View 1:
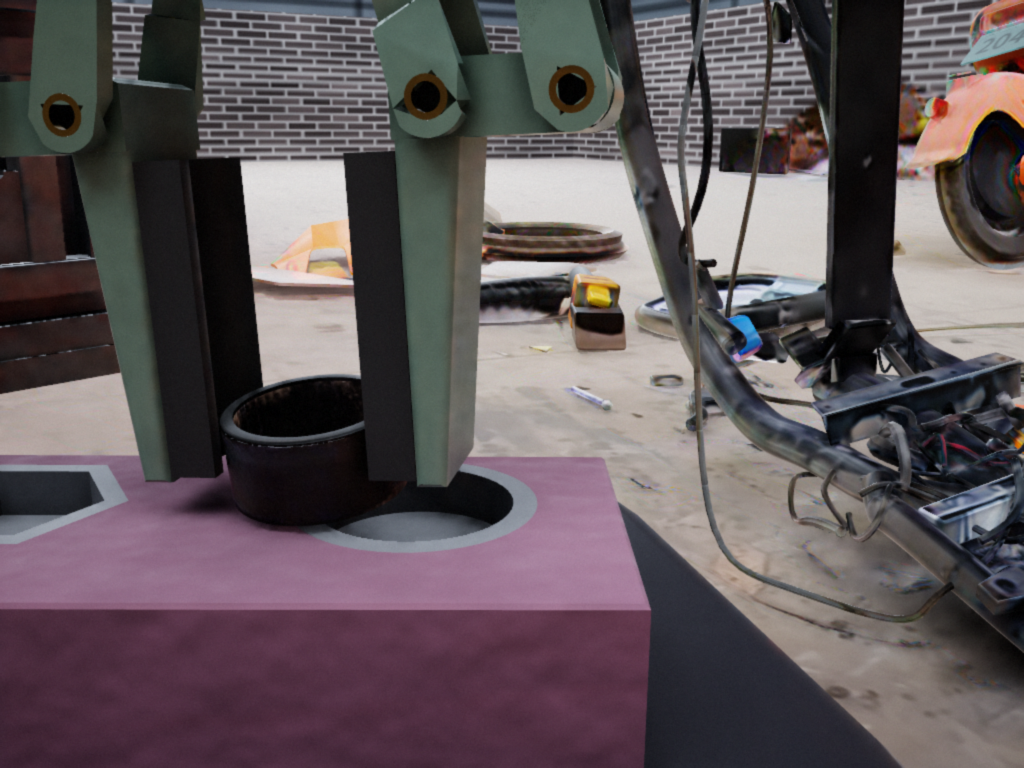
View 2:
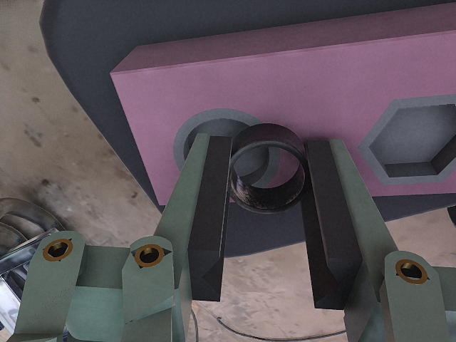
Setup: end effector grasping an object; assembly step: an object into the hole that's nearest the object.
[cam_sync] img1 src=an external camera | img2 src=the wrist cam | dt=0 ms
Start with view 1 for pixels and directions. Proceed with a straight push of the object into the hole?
No. Swing the object's back end 5 degrees right and 6 degrees away from the camera, pivoting on its leading end. Shift the object 15 mm right and 3 mm toward the camera. Then push it straight in.
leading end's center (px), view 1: [322, 483]
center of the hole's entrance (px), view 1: [414, 501]
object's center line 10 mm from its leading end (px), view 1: [314, 429]
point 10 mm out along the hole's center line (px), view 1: [413, 445]
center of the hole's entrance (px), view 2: [225, 156]
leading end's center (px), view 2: [265, 159]
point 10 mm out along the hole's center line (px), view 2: [222, 172]
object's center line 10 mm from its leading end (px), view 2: [266, 173]
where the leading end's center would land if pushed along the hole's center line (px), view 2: [266, 155]
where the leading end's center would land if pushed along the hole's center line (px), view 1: [323, 500]
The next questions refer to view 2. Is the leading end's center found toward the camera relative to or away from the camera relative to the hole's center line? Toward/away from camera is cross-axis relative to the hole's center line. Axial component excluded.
toward
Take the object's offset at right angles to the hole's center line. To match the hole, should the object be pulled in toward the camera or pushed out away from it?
Pushed out
